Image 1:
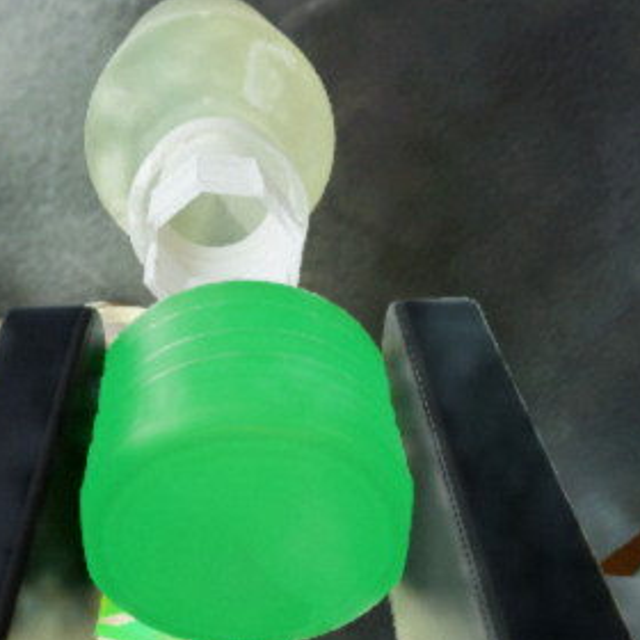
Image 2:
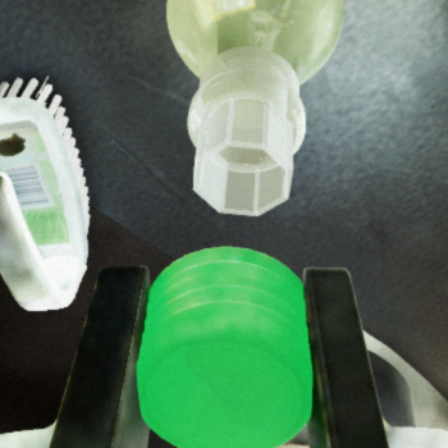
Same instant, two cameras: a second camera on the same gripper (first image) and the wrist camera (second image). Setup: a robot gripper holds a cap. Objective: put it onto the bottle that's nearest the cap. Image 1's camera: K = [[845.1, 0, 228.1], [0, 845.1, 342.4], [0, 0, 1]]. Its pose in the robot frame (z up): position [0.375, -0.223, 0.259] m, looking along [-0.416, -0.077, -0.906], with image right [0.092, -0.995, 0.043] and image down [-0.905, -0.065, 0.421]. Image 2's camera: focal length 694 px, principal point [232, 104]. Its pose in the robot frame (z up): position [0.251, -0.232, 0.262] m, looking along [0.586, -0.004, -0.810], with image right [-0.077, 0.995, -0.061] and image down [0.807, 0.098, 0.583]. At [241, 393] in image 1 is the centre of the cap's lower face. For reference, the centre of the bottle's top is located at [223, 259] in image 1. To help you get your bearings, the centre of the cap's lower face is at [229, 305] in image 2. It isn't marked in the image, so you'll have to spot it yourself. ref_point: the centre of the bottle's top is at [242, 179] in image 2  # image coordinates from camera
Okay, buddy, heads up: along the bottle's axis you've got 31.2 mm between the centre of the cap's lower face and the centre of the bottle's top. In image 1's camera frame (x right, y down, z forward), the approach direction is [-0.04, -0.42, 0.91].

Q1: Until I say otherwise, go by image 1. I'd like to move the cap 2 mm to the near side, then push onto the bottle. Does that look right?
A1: No. Swing the cap's back end 3 degrees right and 9 degrees to the near side, pivoting on its leading end. Then make that move, and guide it straight on.
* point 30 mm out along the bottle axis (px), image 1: [235, 371]
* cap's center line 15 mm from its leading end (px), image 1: [246, 518]
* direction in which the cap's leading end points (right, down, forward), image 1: [-0.01, -0.57, 0.82]
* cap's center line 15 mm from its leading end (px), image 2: [225, 383]
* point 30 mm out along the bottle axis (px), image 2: [232, 306]
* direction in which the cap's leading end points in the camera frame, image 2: [0.03, -0.44, 0.90]
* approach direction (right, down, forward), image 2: [0.06, -0.58, 0.81]
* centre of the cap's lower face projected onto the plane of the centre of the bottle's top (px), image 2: [239, 173]
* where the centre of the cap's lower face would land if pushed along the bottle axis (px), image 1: [227, 272]
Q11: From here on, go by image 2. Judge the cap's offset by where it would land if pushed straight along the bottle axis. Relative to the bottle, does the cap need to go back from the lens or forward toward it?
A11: Back from the lens, 2 mm.
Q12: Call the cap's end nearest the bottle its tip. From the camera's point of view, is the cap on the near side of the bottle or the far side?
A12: The near side.
